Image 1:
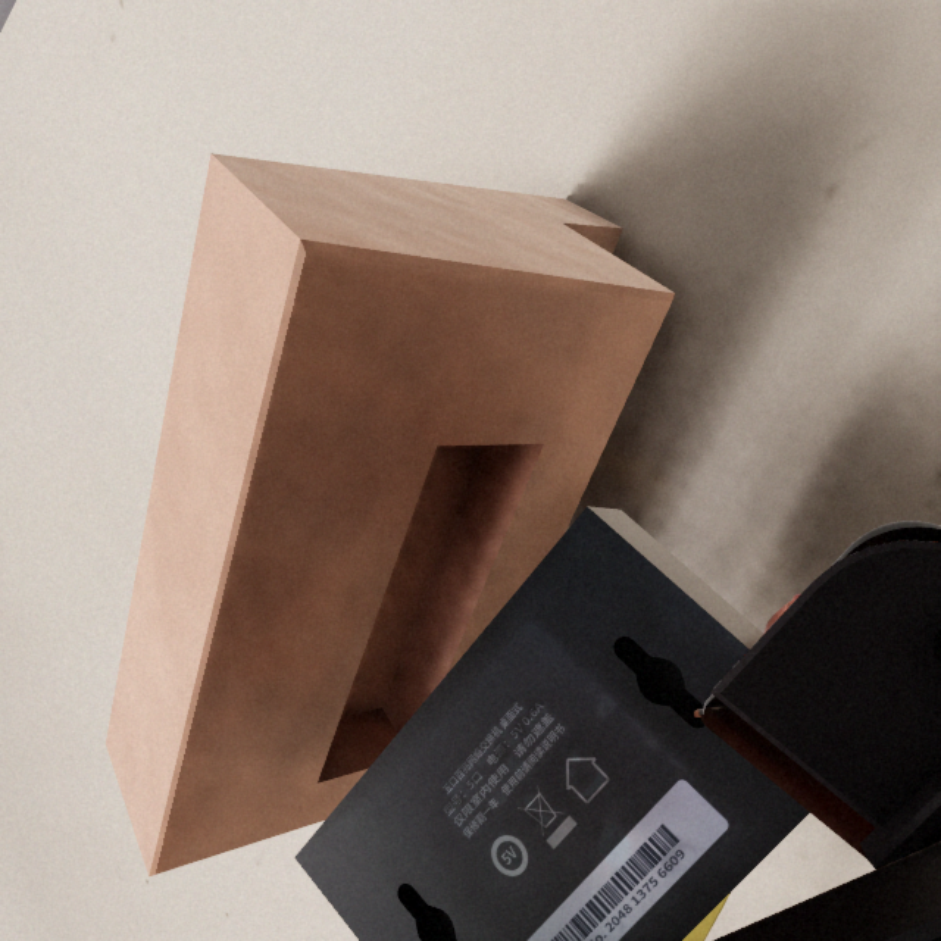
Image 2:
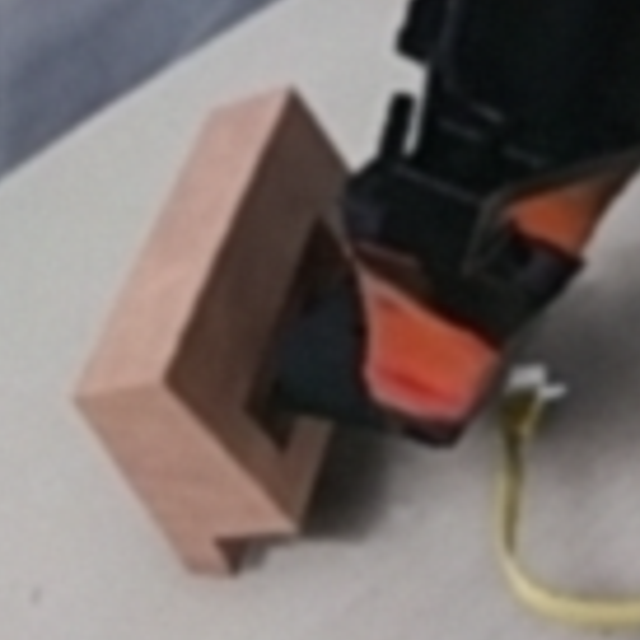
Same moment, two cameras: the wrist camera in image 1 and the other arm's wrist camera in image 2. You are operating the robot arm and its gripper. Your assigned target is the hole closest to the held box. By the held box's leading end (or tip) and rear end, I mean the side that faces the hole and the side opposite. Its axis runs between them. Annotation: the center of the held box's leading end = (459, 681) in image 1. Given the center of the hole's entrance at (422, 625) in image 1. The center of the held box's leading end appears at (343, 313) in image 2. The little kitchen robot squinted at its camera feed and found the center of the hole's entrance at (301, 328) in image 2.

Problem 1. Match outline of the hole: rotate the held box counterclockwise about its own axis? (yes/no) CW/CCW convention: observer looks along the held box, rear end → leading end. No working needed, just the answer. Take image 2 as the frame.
yes

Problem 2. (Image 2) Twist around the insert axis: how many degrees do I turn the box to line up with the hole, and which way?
22°, counterclockwise

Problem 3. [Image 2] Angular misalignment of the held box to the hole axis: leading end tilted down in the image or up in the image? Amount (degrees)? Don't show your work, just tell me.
19° up

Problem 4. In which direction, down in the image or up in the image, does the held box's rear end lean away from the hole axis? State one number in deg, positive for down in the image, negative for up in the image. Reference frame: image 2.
+19

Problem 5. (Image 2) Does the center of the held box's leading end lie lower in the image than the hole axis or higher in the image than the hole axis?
higher

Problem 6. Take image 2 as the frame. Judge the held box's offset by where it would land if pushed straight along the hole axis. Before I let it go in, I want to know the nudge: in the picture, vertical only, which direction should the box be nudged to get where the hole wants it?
Down

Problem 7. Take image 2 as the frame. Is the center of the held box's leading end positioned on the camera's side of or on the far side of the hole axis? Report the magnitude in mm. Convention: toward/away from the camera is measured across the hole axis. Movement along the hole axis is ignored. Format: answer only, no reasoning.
0 mm

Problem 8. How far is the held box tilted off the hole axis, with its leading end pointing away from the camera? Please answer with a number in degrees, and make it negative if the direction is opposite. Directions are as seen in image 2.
-6
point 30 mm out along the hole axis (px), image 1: (508, 743)
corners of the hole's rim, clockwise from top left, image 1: (437, 446), (544, 443), (412, 756), (317, 783)
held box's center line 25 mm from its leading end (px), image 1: (560, 787)
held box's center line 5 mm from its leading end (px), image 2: (358, 315)
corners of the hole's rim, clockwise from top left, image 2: (318, 211), (353, 261), (284, 456), (242, 407)
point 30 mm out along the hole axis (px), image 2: (384, 312)
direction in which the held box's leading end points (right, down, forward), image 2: [-0.89, -0.27, 0.37]
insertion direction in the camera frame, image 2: [-0.83, 0.02, 0.56]
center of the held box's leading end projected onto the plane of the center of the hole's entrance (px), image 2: (300, 321)
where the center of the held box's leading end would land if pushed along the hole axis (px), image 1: (416, 622)
